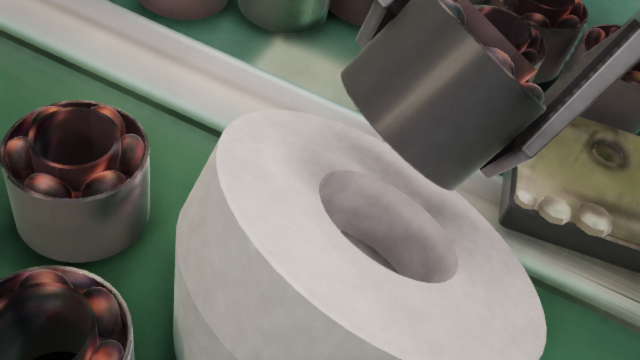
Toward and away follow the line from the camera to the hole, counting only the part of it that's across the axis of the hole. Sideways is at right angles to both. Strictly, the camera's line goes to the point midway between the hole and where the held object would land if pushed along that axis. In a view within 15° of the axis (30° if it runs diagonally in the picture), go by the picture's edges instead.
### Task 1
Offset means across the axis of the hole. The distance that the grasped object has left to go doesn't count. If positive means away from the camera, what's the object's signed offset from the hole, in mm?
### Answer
+5.3 mm
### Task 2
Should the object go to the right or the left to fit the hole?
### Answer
It should go to the right.
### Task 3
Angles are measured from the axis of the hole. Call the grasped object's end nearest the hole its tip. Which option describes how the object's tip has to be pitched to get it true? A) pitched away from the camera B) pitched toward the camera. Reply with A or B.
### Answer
A
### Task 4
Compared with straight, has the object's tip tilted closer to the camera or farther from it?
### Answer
Closer to the camera.
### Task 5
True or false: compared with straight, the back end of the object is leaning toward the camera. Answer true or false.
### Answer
false
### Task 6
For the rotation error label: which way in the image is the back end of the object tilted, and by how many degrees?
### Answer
Right, 11.4°
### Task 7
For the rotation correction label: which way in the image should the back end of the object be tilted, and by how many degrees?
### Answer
Left, 11.4°
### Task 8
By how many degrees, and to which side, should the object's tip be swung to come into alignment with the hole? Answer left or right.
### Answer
11.4 degrees, right
